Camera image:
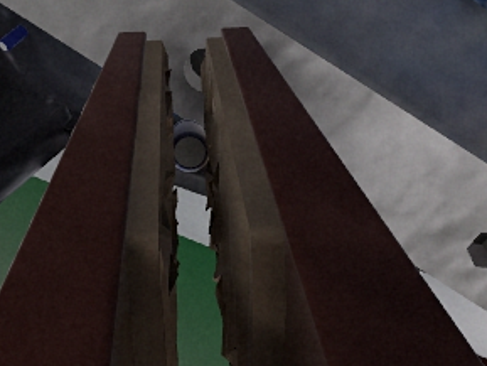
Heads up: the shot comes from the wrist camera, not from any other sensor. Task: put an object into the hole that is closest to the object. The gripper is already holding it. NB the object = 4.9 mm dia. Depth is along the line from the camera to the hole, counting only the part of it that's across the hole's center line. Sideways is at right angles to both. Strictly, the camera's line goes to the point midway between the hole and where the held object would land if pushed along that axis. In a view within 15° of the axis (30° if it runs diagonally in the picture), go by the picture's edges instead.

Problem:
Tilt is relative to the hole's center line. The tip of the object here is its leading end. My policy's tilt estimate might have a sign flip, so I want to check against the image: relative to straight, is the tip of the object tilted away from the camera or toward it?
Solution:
The tip is tilted away from the camera.

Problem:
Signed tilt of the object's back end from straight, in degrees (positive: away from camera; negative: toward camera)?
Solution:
-14°

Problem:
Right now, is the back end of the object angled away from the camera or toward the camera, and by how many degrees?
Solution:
Toward the camera, 14 degrees

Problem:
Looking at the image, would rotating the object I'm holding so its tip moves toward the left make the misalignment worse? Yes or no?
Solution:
Yes

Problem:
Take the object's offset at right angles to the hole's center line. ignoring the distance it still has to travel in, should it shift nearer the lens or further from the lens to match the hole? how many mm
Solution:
nearer the lens, 8.2 mm

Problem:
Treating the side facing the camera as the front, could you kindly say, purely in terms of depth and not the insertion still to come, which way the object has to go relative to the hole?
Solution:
Toward the front

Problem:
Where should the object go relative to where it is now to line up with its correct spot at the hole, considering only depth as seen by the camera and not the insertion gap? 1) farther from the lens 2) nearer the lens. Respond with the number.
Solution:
2
